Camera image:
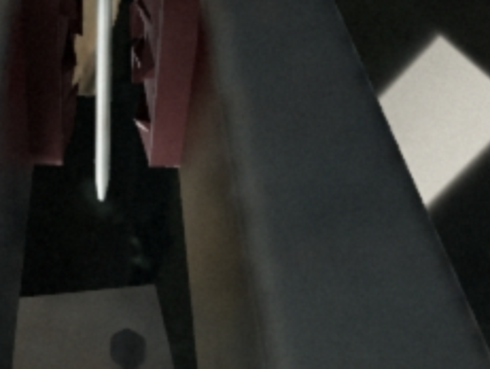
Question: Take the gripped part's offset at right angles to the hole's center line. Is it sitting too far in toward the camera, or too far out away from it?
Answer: Too far out away from it
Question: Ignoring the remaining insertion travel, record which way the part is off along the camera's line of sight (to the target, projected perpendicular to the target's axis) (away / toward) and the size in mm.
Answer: Away, 4 mm
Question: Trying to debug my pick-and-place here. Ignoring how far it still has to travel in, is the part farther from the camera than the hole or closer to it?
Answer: Farther
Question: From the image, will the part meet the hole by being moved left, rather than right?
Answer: No
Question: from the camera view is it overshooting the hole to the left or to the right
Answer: to the left
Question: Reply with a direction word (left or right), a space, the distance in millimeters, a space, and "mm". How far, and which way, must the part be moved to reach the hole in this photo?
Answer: right 6 mm
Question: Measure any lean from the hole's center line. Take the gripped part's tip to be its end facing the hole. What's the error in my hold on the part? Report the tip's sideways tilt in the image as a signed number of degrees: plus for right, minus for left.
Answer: 3.8°
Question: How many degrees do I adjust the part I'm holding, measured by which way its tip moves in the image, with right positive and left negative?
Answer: -3.8°
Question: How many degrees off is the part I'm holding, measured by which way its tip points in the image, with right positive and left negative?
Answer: 3.8°
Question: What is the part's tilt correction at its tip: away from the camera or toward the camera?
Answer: The tip needs 6.3° away from the camera.
